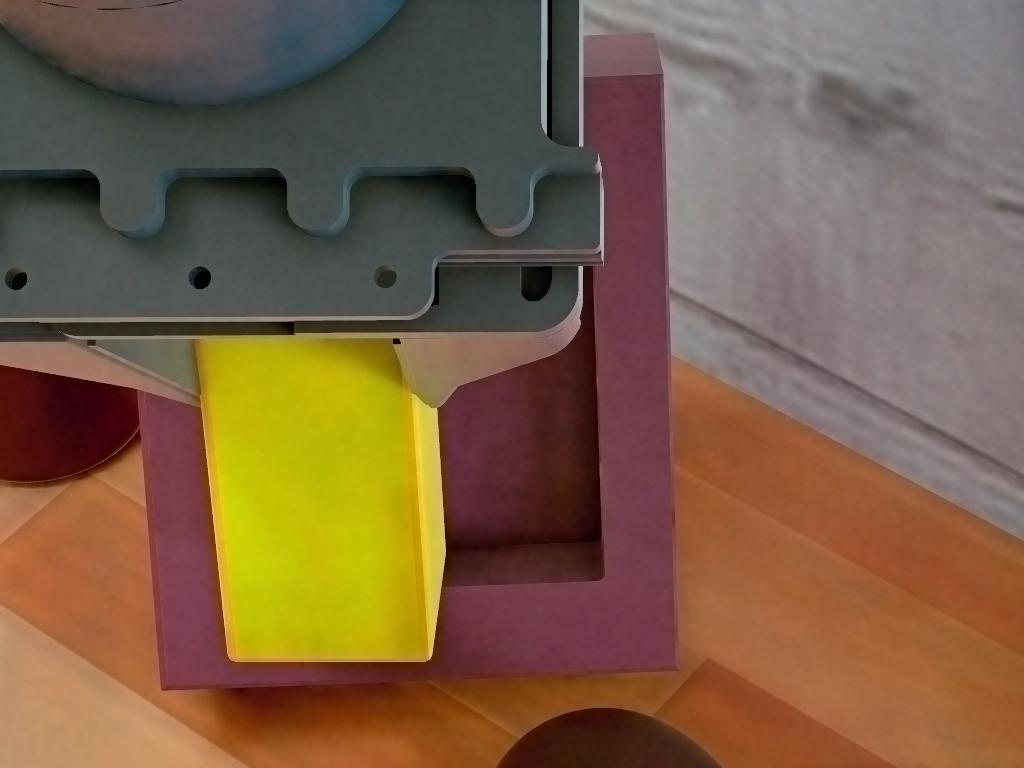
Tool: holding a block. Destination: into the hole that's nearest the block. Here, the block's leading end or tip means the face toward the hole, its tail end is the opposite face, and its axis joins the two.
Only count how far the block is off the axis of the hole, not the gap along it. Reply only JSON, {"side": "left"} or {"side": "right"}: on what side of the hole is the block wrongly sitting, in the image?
{"side": "left"}
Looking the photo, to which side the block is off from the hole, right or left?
Left
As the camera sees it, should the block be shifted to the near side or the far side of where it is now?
the far side
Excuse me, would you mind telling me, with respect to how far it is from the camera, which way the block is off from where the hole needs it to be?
Too near the camera
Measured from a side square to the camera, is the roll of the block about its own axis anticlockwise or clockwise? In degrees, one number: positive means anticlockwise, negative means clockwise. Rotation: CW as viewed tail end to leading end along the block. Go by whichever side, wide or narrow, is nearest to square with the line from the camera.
14
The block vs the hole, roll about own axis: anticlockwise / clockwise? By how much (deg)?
0°
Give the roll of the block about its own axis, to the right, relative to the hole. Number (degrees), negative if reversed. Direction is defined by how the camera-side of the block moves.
0
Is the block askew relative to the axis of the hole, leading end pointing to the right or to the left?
Right
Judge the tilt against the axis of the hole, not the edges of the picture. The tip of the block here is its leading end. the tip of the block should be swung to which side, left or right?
left
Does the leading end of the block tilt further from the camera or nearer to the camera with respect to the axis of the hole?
Nearer
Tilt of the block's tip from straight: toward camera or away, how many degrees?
Toward, 14°
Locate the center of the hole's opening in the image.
(485, 380)
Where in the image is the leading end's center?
(335, 378)
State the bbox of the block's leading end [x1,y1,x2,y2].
[216, 190, 447, 553]
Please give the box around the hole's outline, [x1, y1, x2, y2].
[360, 161, 605, 589]
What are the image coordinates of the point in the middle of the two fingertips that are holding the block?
(316, 361)
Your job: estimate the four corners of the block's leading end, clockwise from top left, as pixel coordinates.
(216, 192), (424, 190), (447, 553), (252, 553)
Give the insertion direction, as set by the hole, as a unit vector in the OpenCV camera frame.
[0.00, -0.30, 0.95]
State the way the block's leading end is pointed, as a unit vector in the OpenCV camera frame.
[0.06, -0.51, 0.86]
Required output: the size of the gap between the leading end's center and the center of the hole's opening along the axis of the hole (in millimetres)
11
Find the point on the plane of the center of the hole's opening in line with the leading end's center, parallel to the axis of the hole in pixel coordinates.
(339, 356)
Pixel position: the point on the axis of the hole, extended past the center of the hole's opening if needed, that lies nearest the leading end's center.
(485, 402)
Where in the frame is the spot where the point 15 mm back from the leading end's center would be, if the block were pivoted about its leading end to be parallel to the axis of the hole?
(330, 411)
